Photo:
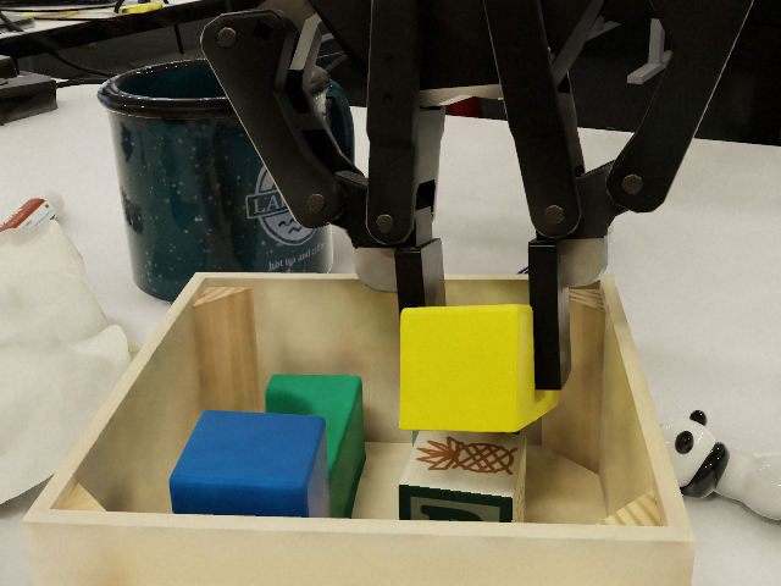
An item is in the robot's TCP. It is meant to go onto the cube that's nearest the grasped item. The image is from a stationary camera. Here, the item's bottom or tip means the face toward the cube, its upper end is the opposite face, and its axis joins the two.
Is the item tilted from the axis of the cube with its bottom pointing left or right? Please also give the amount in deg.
Right, 1°
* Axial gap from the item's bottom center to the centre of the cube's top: 14.3 mm
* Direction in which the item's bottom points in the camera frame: [0.02, 1.00, -0.01]
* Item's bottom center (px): (485,417)
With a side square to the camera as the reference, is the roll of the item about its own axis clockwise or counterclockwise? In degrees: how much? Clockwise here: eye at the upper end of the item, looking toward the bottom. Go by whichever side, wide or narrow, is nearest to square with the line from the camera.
Clockwise, 13°
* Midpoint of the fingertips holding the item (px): (490,382)
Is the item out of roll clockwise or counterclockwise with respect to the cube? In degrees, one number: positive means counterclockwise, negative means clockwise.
-3
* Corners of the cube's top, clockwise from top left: (421,422), (529,433), (513,497), (394,483)
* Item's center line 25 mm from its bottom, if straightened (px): (485,330)
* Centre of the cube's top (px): (464,457)
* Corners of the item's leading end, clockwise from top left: (396,430), (459,404), (559,406), (518,433)
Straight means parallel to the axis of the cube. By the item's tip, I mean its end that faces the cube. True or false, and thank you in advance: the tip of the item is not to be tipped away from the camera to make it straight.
False
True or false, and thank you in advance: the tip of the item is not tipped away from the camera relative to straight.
True
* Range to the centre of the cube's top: 27.0 cm
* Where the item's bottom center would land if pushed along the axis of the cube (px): (485,464)
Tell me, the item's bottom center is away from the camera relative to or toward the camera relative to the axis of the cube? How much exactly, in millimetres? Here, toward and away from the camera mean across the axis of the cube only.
Toward, 2.9 mm
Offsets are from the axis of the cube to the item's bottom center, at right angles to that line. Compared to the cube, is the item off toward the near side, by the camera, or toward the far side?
Toward the near side, 2.9 mm.
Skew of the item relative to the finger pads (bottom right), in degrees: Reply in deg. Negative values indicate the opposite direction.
0
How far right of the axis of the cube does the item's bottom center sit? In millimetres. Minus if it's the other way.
5.5
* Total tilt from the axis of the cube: 24°
